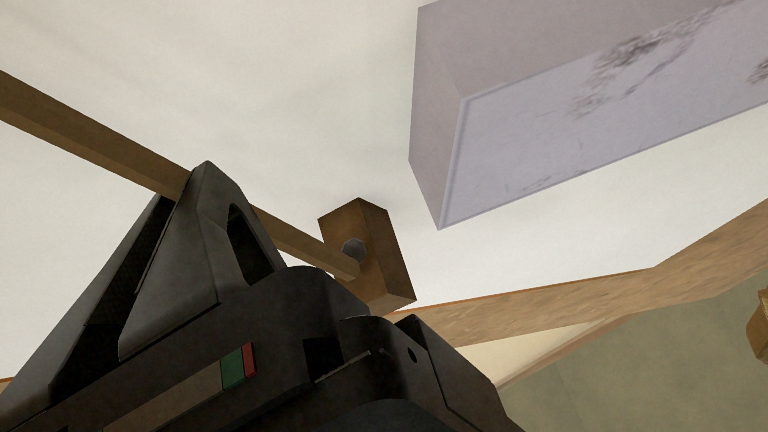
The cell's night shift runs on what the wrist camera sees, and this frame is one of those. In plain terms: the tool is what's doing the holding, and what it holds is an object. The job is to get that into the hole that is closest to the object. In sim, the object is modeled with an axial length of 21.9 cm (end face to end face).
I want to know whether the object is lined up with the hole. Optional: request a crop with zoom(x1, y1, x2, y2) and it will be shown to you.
zoom(290, 220, 390, 320)
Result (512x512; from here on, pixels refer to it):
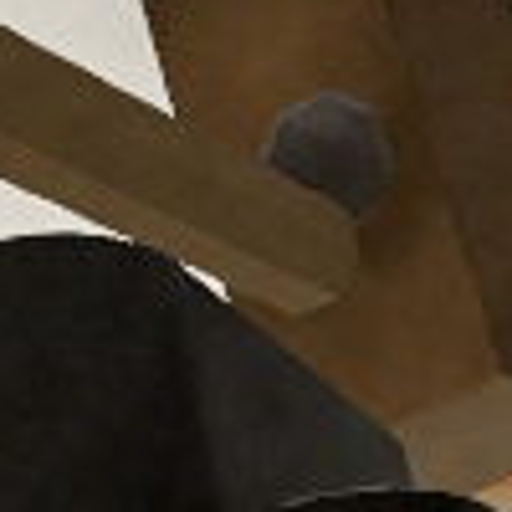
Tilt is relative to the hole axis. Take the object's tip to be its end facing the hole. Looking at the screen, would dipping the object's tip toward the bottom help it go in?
No
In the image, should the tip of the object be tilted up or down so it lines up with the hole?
up
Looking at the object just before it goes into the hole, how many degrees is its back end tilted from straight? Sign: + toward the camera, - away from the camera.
+1.6°
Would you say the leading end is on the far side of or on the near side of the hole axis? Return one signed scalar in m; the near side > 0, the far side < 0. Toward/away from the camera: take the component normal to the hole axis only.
0.004
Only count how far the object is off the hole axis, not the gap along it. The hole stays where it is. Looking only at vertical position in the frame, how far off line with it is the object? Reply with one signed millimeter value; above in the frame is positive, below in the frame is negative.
-7 mm
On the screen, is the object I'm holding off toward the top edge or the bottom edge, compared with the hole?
bottom
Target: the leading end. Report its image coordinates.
(303,254)
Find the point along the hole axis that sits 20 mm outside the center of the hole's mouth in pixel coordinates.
(176,119)
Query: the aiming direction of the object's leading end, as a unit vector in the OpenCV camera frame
[0.42, 0.30, 0.86]
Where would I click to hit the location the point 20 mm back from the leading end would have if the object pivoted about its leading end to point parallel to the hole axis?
(149,211)
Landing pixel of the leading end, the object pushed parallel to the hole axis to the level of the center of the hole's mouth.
(346,266)
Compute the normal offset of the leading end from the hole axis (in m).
0.008 m
